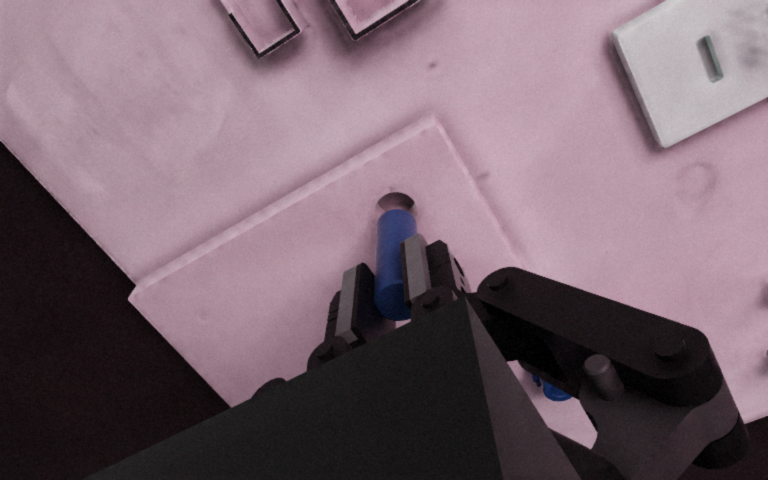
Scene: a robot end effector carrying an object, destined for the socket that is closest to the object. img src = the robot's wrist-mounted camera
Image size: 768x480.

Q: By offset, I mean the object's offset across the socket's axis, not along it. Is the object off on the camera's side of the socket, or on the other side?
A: the other side
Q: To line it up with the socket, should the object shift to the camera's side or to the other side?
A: the camera's side
